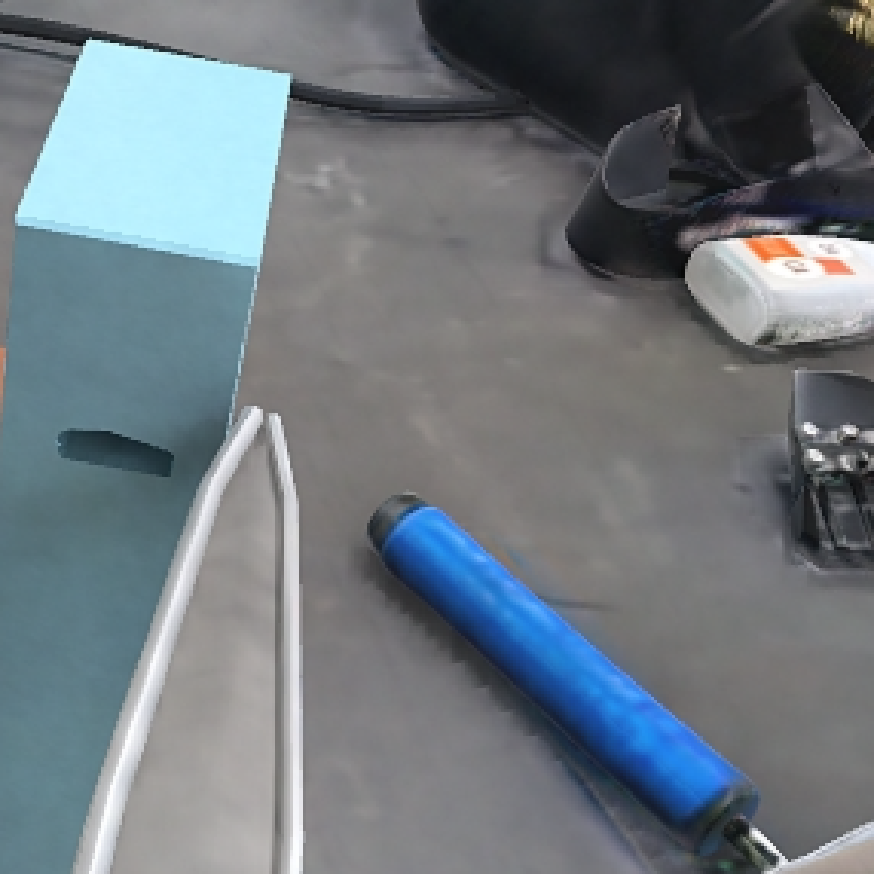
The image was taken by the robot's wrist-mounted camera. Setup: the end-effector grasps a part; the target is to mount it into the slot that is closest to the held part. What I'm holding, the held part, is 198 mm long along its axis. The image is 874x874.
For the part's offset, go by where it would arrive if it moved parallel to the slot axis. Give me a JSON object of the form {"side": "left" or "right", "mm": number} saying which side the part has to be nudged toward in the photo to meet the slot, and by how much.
{"side": "left", "mm": 9.3}
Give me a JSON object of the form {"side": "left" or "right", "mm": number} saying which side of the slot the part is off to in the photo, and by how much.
{"side": "right", "mm": 9.3}
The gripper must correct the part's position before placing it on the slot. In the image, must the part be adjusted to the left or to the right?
To the left
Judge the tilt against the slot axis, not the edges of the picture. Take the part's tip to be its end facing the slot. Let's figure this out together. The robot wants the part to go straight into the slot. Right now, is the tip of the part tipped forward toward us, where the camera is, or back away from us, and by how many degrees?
Back away from us, 10 degrees.
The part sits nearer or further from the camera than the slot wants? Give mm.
Nearer, 5.8 mm.
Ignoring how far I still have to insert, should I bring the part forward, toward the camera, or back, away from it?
I should bring it back.
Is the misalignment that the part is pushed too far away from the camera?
No
